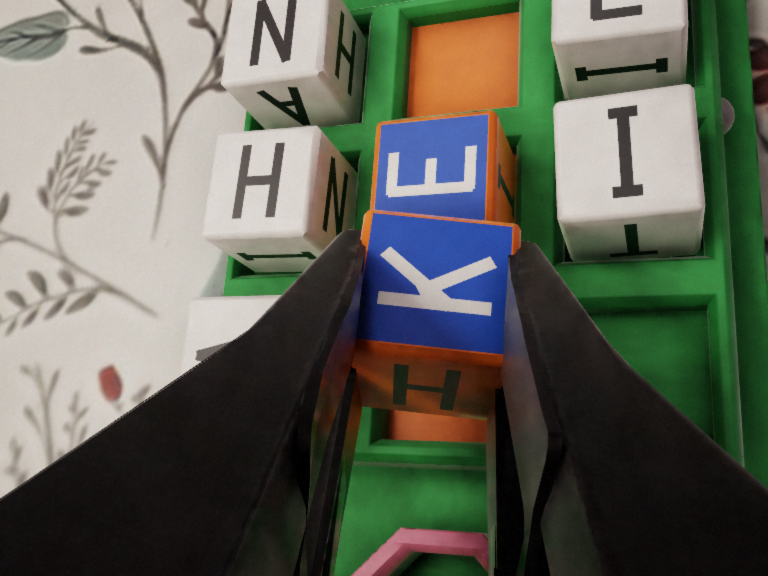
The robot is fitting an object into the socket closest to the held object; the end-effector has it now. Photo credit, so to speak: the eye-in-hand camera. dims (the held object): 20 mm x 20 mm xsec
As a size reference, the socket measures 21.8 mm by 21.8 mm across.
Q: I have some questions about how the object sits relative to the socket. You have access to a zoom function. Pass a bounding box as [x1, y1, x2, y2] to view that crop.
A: [290, 230, 600, 540]
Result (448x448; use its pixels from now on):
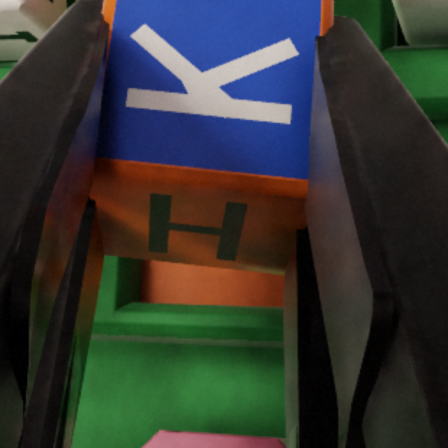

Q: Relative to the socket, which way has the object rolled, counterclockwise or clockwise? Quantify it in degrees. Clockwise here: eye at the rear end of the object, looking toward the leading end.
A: Clockwise, 1°

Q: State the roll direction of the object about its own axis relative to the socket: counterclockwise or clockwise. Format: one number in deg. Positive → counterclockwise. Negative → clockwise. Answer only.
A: -1

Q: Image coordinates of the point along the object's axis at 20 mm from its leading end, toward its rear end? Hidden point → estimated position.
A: (211, 72)

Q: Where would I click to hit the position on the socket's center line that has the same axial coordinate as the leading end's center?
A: (179, 174)

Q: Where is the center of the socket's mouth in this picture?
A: (222, 205)

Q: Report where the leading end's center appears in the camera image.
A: (199, 172)

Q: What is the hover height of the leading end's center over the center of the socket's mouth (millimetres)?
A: 17 mm

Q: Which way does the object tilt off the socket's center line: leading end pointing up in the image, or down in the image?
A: Down

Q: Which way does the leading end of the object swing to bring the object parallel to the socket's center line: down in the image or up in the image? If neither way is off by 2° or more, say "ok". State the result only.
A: Up

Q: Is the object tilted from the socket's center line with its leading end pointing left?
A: Yes

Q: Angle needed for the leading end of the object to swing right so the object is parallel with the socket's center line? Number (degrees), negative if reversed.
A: 19

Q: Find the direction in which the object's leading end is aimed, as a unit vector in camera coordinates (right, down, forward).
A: [0.00, 0.48, 0.88]

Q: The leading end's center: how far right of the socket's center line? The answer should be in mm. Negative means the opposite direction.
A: 2

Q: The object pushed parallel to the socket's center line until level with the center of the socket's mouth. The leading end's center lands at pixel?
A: (240, 204)

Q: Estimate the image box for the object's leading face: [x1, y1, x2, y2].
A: [85, 74, 305, 280]

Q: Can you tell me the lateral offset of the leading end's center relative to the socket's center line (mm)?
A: 2 mm
